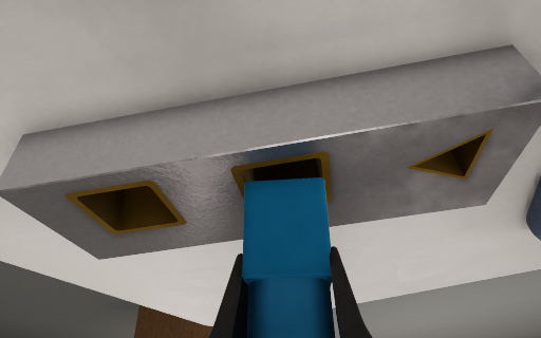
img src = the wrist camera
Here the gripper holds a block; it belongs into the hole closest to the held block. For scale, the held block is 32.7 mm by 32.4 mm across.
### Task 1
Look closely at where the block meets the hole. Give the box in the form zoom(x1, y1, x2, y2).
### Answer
zoom(180, 98, 420, 338)
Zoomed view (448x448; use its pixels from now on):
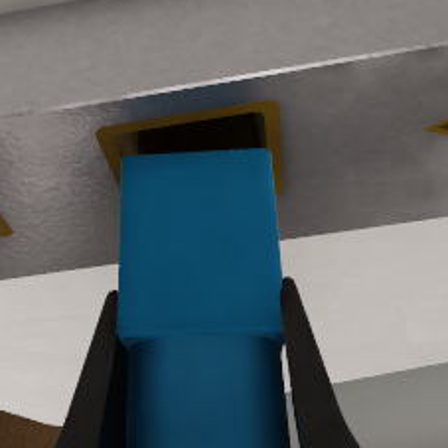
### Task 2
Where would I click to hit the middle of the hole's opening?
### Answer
(197, 165)
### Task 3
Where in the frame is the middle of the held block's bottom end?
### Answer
(198, 186)
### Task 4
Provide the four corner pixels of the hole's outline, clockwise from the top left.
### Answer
(111, 135), (263, 110), (270, 190), (142, 209)
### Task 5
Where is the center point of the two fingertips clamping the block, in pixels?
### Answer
(207, 299)
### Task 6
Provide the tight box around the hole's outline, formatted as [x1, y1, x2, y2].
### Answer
[111, 110, 270, 209]
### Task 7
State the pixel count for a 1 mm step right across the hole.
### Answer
4.1
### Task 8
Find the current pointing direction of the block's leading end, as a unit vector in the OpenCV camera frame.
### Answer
[-0.01, -0.84, 0.54]
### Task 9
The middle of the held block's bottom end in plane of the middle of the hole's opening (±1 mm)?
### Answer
no
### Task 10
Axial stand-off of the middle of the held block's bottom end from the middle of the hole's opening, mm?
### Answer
6 mm
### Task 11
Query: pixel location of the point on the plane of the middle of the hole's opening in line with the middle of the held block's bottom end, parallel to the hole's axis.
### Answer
(196, 166)
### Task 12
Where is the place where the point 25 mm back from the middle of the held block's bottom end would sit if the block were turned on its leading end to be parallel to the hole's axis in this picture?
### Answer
(210, 285)
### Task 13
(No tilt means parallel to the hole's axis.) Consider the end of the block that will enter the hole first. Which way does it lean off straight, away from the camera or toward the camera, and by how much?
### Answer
Toward the camera, 4°
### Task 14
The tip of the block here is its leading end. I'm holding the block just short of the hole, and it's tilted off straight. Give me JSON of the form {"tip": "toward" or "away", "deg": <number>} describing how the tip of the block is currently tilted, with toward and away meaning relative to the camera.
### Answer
{"tip": "toward", "deg": 4}
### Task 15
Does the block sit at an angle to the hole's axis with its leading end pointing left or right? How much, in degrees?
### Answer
4 deg right
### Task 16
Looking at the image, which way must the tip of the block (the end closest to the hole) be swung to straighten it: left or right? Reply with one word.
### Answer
left
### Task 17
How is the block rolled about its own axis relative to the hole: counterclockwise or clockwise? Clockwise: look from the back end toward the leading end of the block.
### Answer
clockwise
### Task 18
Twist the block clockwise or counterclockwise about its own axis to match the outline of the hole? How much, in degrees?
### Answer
4 deg counterclockwise
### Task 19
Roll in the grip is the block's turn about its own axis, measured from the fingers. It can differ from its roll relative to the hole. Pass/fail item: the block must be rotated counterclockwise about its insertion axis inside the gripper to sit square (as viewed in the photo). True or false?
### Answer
True
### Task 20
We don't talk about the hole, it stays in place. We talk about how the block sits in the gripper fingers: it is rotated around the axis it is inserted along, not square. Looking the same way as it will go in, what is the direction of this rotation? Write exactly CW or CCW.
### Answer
CW
